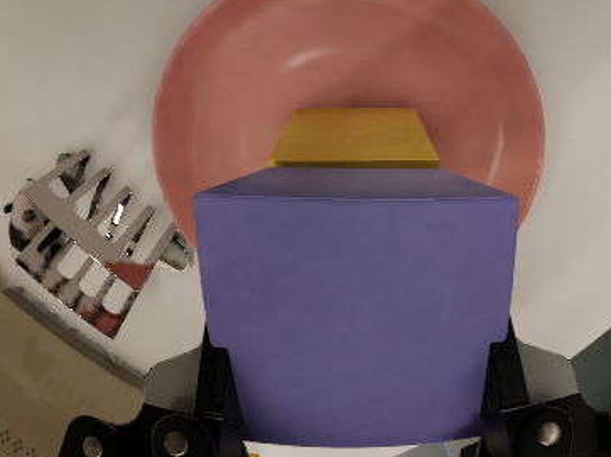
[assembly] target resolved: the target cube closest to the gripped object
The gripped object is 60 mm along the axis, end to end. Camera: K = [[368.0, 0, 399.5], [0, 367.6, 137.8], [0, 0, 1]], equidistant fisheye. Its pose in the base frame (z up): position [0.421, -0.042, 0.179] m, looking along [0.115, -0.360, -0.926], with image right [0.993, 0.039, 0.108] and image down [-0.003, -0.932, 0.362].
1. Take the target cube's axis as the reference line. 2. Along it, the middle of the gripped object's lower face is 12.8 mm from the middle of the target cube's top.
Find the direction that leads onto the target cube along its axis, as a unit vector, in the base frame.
[0.00, 0.00, -1.00]

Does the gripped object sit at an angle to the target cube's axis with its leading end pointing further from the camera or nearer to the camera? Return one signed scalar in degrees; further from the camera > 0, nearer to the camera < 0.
21

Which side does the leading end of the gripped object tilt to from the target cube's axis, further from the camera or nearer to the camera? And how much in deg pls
further, 21°

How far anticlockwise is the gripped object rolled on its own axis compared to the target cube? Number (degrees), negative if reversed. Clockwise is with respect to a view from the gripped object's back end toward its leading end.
-1

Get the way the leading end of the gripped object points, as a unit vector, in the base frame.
[-0.01, -0.36, -0.93]

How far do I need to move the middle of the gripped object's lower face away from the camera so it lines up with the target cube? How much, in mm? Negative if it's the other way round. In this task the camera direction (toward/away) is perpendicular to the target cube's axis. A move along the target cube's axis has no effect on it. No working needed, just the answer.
0.8

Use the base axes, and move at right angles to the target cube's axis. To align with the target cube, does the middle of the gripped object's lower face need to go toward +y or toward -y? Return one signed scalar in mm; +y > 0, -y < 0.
-0.8

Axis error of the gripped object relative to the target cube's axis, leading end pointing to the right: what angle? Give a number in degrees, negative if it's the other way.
0

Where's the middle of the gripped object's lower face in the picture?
[356, 253]

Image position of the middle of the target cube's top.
[354, 233]

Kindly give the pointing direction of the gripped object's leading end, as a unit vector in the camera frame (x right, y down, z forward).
[-0.12, 0.00, 0.99]

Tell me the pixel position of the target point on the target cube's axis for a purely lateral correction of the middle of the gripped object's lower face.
[355, 255]

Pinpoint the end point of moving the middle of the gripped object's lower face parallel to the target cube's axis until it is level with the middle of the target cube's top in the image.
[355, 231]

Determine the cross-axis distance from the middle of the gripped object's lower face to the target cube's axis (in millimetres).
0.9 mm
